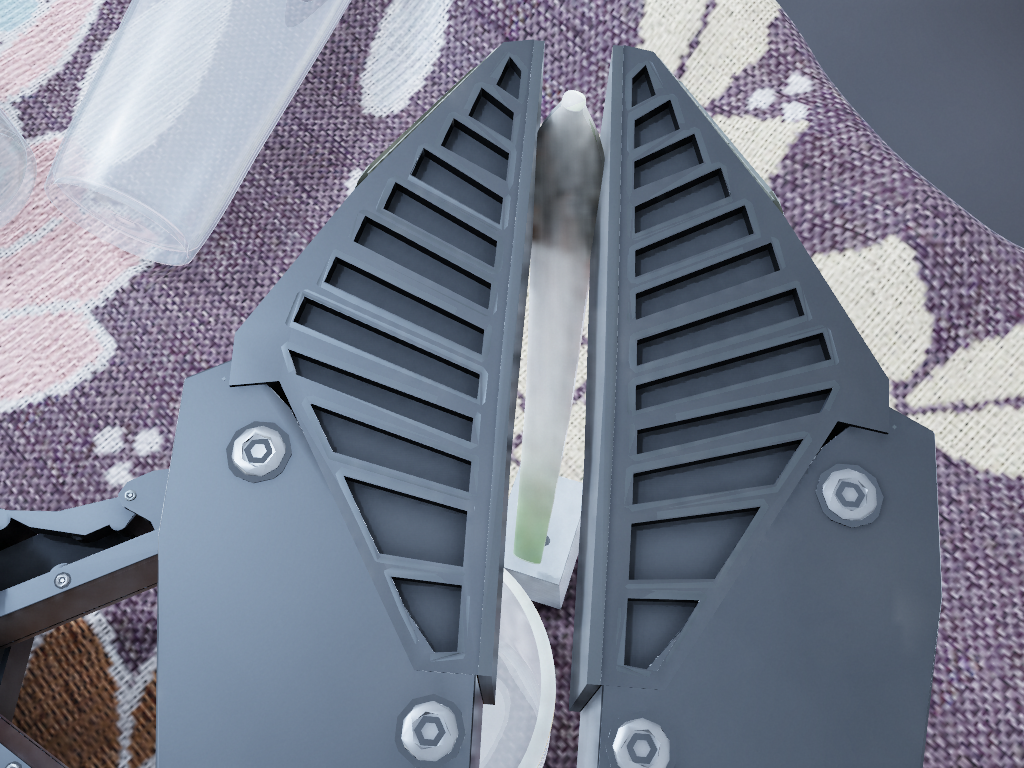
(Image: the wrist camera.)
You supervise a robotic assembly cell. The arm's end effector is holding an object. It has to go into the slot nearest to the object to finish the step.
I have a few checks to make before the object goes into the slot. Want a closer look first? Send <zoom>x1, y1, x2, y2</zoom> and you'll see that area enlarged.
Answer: <zoom>470, 490, 610, 630</zoom>
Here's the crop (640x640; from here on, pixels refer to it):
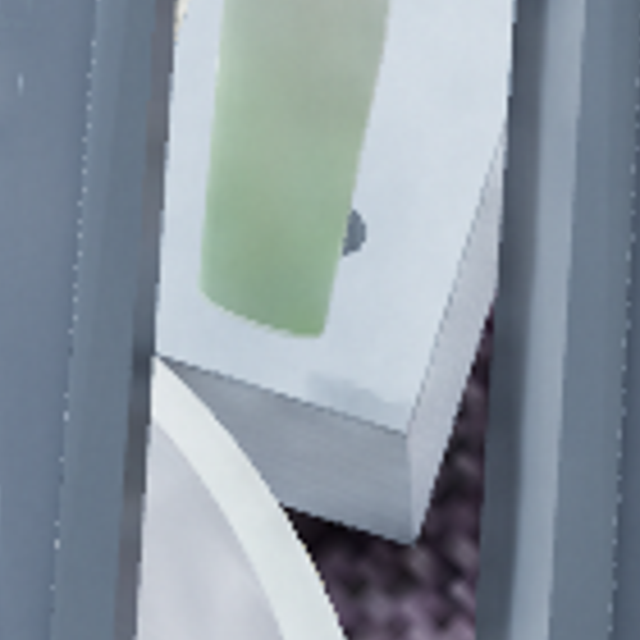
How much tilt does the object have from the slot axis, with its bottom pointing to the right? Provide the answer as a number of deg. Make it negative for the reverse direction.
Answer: -3.8
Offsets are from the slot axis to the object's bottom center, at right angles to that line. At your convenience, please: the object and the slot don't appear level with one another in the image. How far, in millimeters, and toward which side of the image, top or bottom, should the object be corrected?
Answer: Toward the top, 9 mm
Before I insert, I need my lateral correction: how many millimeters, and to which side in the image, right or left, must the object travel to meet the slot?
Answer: 1 mm, right
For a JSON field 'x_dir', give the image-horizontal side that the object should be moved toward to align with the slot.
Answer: right
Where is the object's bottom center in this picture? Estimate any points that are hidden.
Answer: (260, 310)
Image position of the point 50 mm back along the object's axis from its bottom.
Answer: (284, 87)
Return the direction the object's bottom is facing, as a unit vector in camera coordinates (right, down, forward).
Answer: [-0.01, 0.40, 0.92]
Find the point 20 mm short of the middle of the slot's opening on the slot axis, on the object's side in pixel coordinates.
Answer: (275, 131)
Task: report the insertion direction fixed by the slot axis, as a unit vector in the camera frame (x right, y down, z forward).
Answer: [0.06, 0.40, 0.91]
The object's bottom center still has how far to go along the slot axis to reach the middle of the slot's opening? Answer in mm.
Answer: Unclear from nearly end-on: about 4 to 35 mm. A side view would settle it.
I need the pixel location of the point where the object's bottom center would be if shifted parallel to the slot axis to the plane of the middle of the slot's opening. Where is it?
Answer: (268, 354)
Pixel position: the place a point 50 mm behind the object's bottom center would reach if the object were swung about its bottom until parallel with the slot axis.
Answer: (220, 83)
